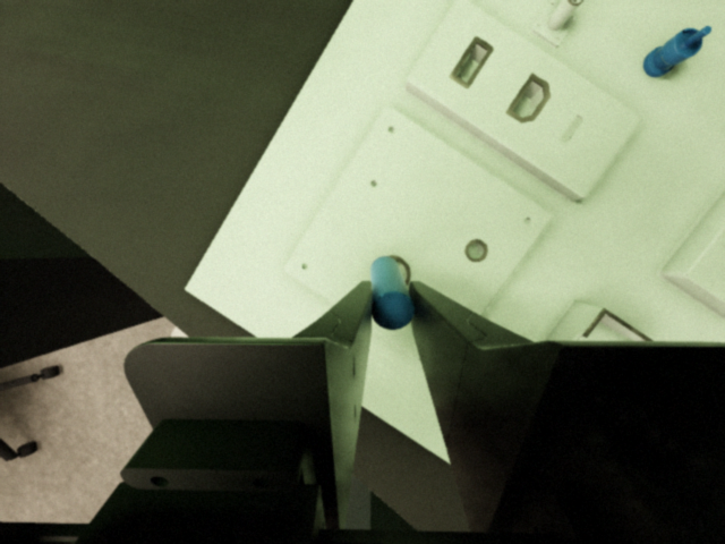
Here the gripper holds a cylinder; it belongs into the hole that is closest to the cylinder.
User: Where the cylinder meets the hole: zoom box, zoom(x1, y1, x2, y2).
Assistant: zoom(320, 210, 440, 330)
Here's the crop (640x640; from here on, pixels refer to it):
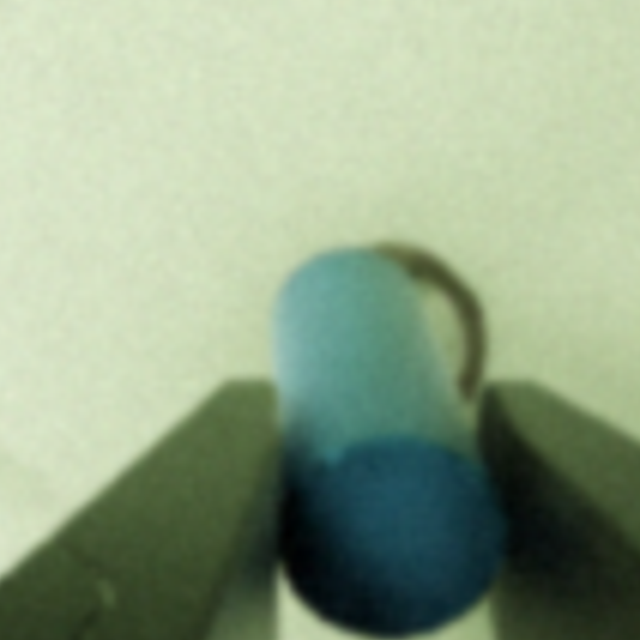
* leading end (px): [348, 321]
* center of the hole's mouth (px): [385, 348]
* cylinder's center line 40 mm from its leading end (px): [380, 484]
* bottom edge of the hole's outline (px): [384, 427]
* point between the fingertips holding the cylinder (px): [359, 444]
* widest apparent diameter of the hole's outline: 160 px
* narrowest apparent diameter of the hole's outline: 157 px
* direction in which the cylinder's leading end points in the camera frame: [0.02, -0.32, 0.95]
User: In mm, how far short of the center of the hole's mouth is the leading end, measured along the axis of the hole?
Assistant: Hard to tell when looking along the axis: probably 0 to 13 mm. A side view would help.
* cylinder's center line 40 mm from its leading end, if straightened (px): [368, 362]
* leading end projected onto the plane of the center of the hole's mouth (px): [345, 316]
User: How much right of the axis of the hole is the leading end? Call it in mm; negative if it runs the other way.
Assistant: -4
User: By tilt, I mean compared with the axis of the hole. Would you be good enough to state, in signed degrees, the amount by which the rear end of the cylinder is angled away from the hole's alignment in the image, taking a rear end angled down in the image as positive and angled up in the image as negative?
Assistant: +14°
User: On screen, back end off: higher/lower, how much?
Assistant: Lower, 14°
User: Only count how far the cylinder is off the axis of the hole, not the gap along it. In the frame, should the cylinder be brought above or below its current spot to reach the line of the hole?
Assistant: Below
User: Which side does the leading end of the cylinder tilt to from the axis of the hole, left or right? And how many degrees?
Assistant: left, 1°
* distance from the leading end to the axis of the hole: 5 mm
